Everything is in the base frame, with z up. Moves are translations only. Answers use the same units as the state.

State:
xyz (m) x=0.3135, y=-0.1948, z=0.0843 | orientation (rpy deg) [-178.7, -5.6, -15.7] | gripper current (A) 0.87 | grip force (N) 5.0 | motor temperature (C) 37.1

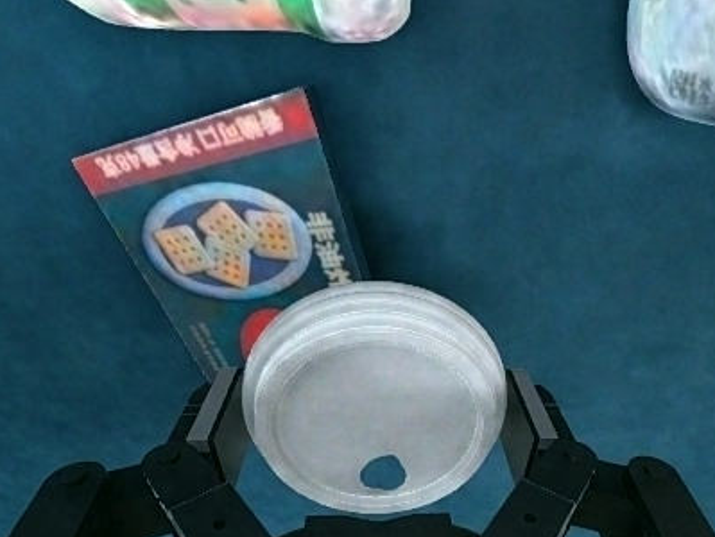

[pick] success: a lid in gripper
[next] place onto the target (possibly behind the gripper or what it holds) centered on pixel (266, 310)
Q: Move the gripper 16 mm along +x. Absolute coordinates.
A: x=0.3295, y=-0.1948, z=0.0843
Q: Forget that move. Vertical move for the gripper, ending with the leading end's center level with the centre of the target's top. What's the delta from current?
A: x=0.0000, y=0.0000, z=-0.0764
